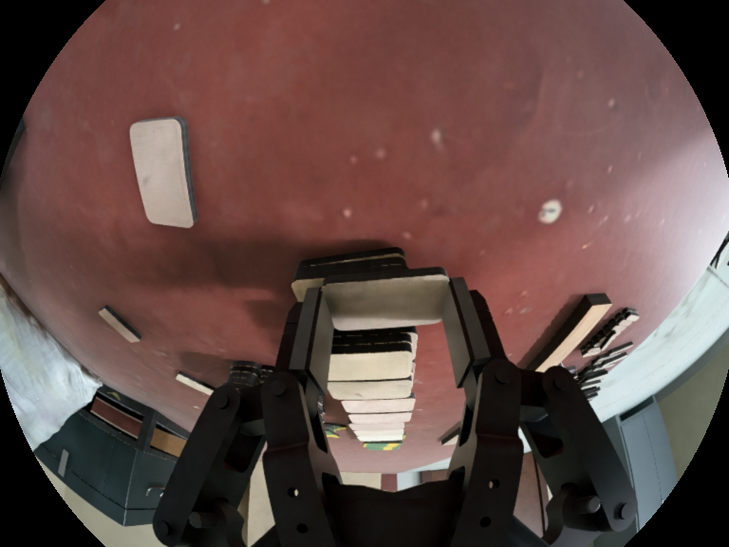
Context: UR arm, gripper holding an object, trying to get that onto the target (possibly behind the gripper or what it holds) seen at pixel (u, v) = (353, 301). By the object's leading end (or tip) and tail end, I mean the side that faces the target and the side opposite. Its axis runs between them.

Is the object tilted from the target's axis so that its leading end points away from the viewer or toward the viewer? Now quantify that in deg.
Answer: 1° away

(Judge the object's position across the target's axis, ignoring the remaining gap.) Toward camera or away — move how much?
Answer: 3.2 mm away from the camera.

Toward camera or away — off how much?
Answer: 3.2 mm toward the camera.

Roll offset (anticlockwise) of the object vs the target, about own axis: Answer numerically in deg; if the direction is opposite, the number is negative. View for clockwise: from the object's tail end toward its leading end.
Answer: 0
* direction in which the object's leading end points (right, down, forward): [0.02, -0.66, 0.75]
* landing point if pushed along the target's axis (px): (386, 296)

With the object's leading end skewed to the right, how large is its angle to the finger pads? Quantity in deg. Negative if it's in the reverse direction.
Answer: 0

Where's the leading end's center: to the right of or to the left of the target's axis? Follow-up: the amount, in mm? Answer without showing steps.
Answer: 13.3 mm right

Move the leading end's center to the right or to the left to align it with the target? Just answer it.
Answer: left
